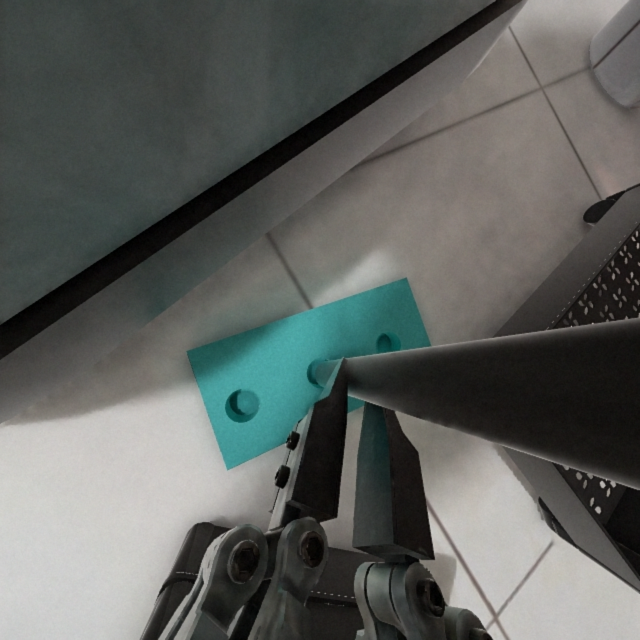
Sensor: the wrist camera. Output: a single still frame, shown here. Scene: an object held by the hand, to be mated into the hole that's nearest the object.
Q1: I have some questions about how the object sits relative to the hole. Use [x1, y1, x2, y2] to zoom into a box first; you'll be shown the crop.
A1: [280, 330, 380, 430]
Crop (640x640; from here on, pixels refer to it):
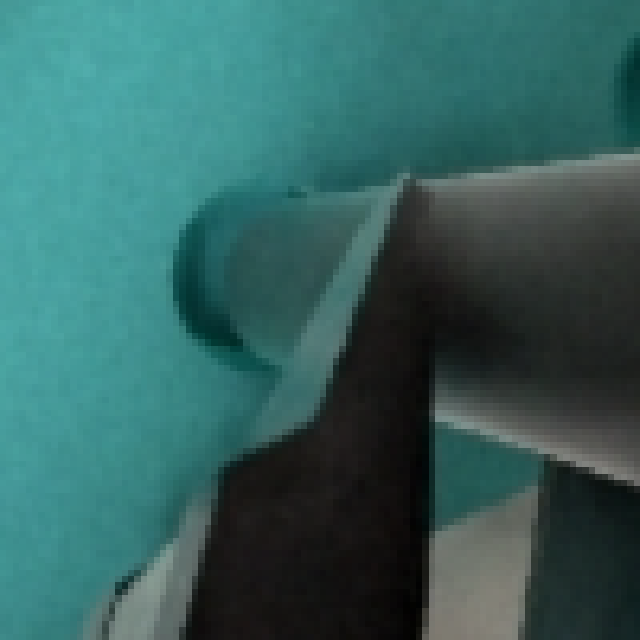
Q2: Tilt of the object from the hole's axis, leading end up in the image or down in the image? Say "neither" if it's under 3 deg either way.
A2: Down
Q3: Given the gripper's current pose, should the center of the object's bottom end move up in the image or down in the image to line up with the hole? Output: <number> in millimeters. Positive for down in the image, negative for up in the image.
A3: 0
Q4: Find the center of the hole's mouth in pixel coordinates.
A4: [267, 274]
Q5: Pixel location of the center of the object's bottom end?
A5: [304, 284]
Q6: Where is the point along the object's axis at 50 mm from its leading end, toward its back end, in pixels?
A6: [474, 298]
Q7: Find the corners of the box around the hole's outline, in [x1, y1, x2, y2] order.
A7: [171, 176, 360, 374]
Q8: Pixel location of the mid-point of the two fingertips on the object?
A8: [500, 243]
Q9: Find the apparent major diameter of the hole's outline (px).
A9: 199 px
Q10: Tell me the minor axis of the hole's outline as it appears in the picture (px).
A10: 188 px
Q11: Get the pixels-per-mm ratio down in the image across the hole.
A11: 8.8
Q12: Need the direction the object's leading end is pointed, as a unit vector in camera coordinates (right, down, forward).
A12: [-0.23, 0.22, 0.95]
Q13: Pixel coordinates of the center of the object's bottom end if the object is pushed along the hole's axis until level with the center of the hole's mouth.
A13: [293, 277]
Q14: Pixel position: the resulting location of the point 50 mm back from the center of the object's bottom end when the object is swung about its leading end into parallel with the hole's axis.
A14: [465, 385]
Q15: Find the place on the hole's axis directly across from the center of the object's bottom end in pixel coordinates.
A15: [277, 281]
